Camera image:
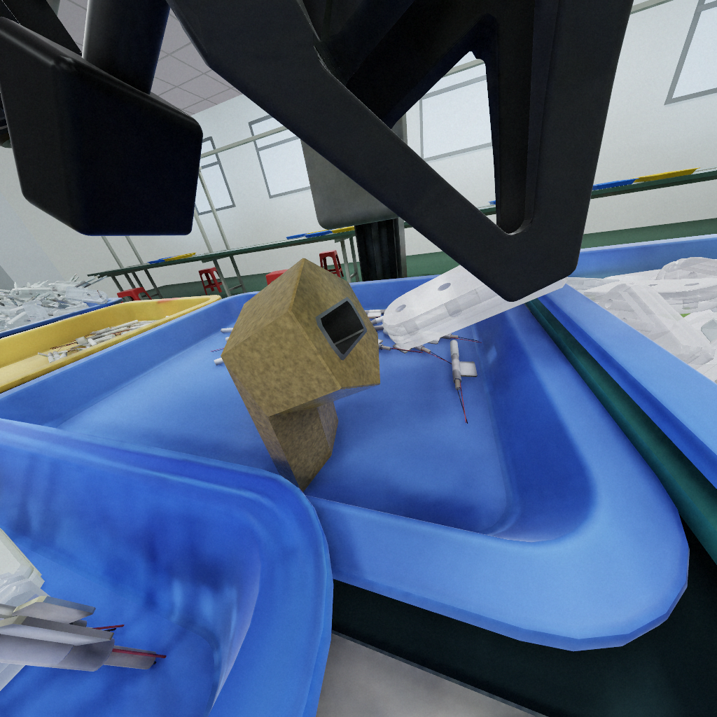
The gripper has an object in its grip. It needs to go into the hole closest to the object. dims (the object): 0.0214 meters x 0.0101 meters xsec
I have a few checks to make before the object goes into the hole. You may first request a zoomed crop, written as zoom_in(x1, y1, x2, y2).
zoom_in(270, 240, 510, 480)
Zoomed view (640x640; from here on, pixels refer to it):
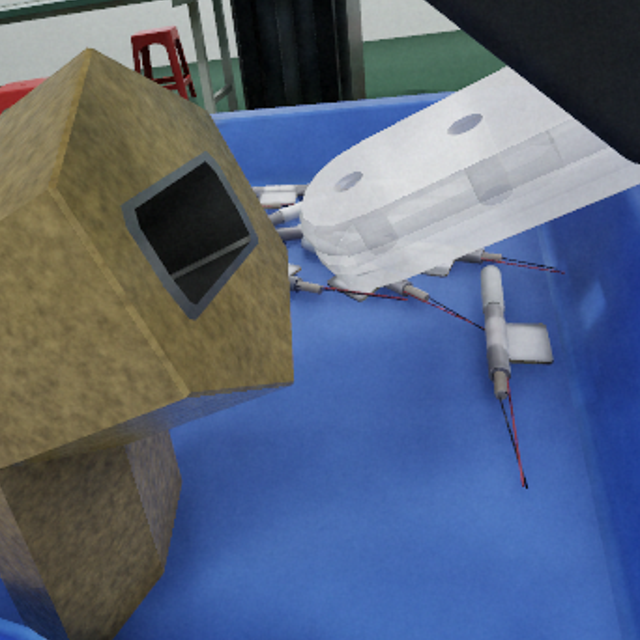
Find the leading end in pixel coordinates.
(313, 238)
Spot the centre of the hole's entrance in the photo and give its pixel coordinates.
(200, 226)
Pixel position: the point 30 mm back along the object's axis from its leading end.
(552, 127)
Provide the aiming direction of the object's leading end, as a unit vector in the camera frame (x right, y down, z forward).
[-0.83, 0.36, 0.42]
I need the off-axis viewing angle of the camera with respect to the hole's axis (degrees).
62 degrees
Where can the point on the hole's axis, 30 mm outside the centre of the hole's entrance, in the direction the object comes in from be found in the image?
(438, 99)
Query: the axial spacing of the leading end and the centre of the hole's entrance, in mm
8.3 mm
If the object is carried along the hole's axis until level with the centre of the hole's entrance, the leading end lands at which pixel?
(260, 263)
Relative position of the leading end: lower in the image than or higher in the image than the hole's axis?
Lower
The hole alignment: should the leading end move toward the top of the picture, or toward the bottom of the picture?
Up
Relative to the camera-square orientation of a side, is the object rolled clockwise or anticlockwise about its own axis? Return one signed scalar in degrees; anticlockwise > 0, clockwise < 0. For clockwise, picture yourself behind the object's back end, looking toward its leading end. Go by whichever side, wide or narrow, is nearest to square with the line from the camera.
27
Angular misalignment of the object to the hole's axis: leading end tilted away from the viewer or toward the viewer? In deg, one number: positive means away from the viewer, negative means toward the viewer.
-4
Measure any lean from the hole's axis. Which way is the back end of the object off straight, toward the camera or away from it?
Away from the camera, by 4°.
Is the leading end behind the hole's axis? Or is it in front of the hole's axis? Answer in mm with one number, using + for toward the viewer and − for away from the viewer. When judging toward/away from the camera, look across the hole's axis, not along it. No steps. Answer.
-10.7
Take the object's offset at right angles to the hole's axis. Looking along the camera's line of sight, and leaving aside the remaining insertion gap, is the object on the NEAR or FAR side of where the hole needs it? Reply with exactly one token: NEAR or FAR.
FAR
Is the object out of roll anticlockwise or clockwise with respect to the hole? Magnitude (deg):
Anticlockwise, 15 degrees
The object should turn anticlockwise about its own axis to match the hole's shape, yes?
No
